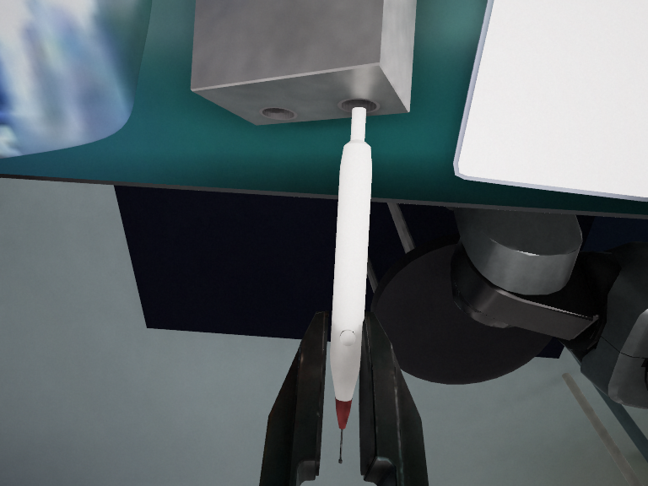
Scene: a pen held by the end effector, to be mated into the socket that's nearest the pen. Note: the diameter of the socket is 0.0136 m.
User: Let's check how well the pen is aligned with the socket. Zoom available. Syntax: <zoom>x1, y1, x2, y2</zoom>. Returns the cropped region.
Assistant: <zoom>290, 90, 430, 230</zoom>
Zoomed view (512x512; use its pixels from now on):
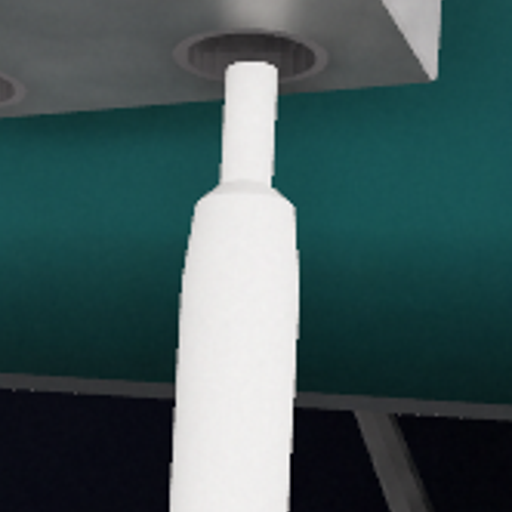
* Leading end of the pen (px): (252, 70)
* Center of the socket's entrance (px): (250, 57)
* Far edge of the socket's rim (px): (249, 80)
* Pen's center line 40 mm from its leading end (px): (230, 459)
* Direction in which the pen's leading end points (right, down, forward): [0.06, -1.00, 0.01]
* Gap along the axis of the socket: 2.1 mm
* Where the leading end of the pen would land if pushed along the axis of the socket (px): (253, 50)
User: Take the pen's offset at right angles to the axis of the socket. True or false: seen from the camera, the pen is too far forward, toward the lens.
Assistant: True
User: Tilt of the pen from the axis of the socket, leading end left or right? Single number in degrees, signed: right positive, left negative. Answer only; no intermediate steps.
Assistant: 0
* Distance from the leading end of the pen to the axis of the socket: 2.1 mm
